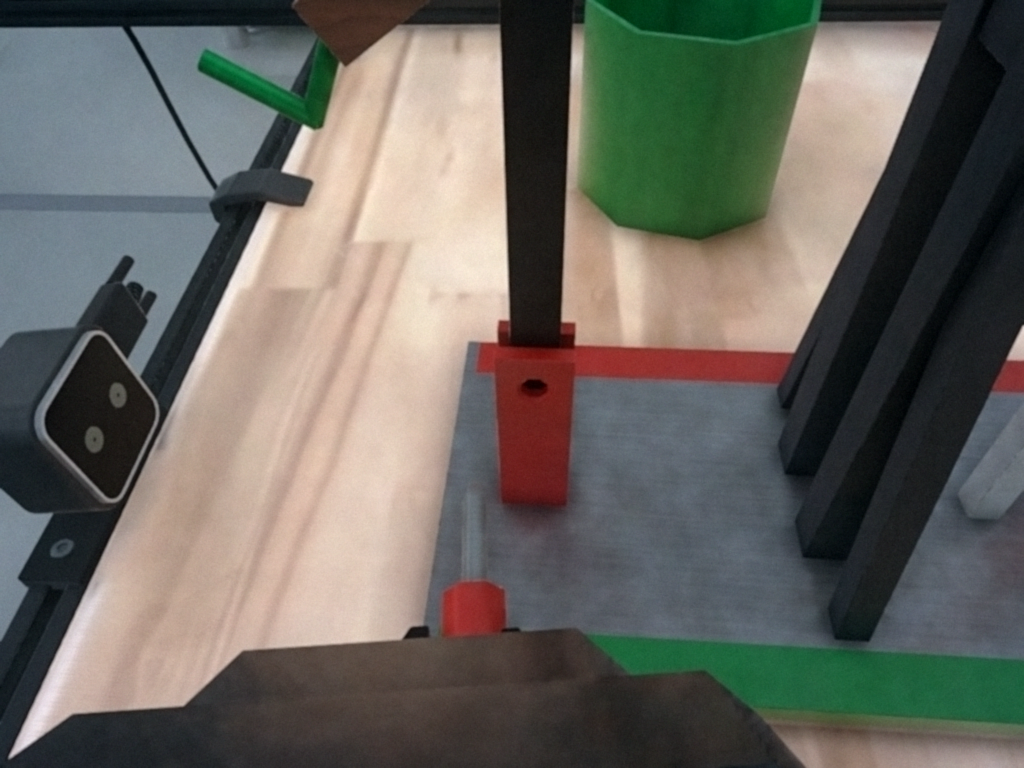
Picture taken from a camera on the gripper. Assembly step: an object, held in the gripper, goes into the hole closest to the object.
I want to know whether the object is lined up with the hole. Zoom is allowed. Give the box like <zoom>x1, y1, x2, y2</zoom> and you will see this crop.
<zoom>350, 300, 680, 630</zoom>
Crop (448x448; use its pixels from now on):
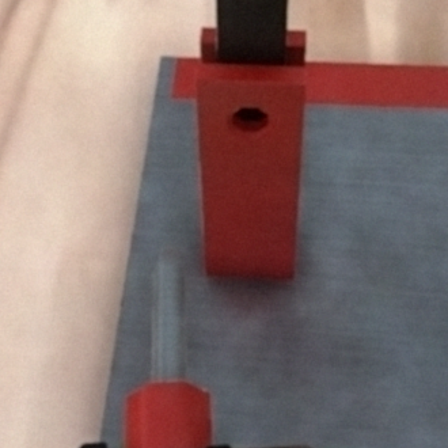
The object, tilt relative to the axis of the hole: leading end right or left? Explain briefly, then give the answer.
Leading end at [169, 248]
30 mm back along its center line: [169, 387]
If it were straight, that would be at [150, 392]
The difference has a component of 18.0 px right
At about 5.86 px/mm, that's 18.0 / 5.86 = 3.1 mm
Its back end leans asin(3.1 / 30) = 6° that way, so its leading end points left
So: left
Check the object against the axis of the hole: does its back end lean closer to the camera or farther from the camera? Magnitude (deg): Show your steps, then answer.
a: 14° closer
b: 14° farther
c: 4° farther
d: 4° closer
Leading end at [169, 248]
30 mm back along its center line: [169, 387]
If it were straight, that would be at [150, 392]
The difference has a component of 5.8 px closer to the camera
At about 2.79 px/mm, that's 5.8 / 2.79 = 2.1 mm
Its back end leans asin(2.1 / 30) = 4° that way, so its leading end points farther from the camera
So: d
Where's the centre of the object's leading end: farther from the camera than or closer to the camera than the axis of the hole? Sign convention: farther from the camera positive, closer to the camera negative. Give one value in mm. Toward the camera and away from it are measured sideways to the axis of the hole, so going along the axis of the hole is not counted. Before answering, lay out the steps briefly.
Leading end at [169, 248], hole at [249, 123]
Gap along the axis ≈ 28.3 mm
Pushed straight in, it lands at [183, 138]
Its miss has a component of 21.4 px farther from the camera
Scale that way ≈ 3.2 px/mm
Offset = 21.4 / 3.2 = 6.7 mm
So: 6.7
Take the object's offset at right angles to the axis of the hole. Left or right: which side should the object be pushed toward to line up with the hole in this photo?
right
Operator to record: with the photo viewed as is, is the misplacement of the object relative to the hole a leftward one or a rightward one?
Leftward
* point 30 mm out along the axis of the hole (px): [241, 242]
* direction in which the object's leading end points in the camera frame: [-0.04, -0.69, 0.72]
